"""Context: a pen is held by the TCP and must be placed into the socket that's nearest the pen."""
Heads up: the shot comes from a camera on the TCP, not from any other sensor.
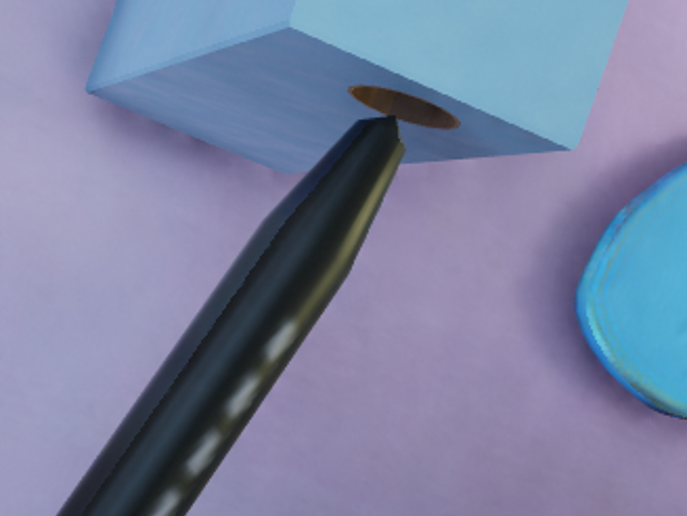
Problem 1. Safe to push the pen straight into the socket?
No. Swing the pen's back end 14° to the right and 6° away from the viewer, pivoting on its leading end. Move the pen 0.5 mm to the right and 5.9 mm away from the viewer. Then guide it straight in.
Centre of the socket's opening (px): (403, 107)
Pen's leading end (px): (395, 115)
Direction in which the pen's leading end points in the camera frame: [0.57, -0.81, 0.13]
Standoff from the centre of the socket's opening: 2.3 mm
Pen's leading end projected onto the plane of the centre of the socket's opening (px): (403, 94)
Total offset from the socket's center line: 5.9 mm
